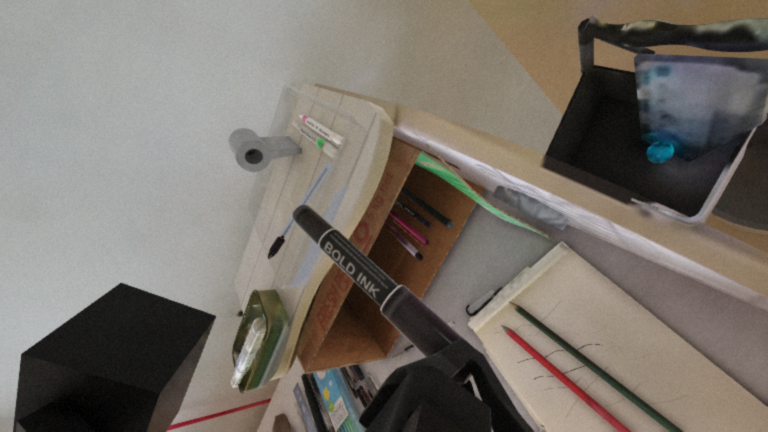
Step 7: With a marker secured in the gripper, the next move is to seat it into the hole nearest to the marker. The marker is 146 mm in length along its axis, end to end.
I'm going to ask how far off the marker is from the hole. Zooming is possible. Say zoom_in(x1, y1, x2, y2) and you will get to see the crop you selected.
zoom_in(220, 90, 390, 260)
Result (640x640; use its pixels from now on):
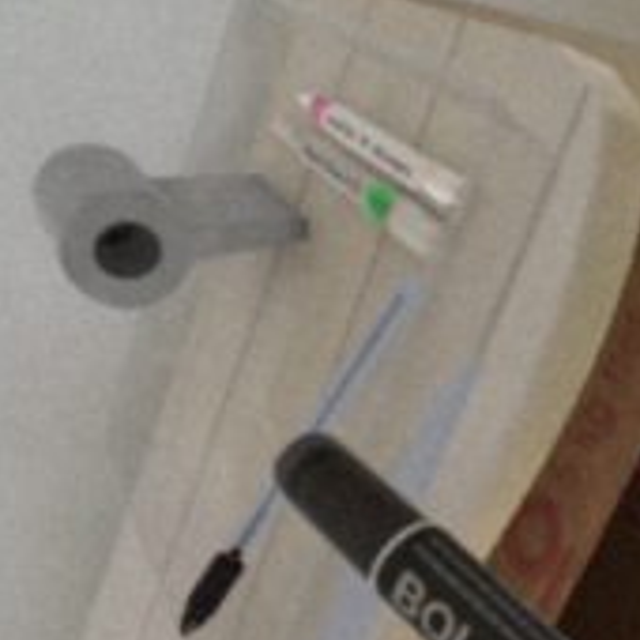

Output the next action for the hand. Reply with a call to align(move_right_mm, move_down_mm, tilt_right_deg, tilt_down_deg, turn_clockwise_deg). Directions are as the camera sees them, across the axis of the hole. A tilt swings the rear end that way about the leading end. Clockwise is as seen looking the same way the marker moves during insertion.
align(-3.2, 8.1, -15, -13, 0)
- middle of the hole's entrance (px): [128, 251]
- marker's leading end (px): [299, 456]
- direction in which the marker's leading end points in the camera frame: [-0.72, -0.56, 0.42]
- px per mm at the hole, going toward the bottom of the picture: 3.4
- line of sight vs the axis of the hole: 20.5°

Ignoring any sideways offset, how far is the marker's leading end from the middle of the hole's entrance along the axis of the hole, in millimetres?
Unclear from this far: probably 122 to 158 mm. A closer look would help.
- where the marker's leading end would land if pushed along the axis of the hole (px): [132, 222]
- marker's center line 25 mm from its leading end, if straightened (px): [346, 521]
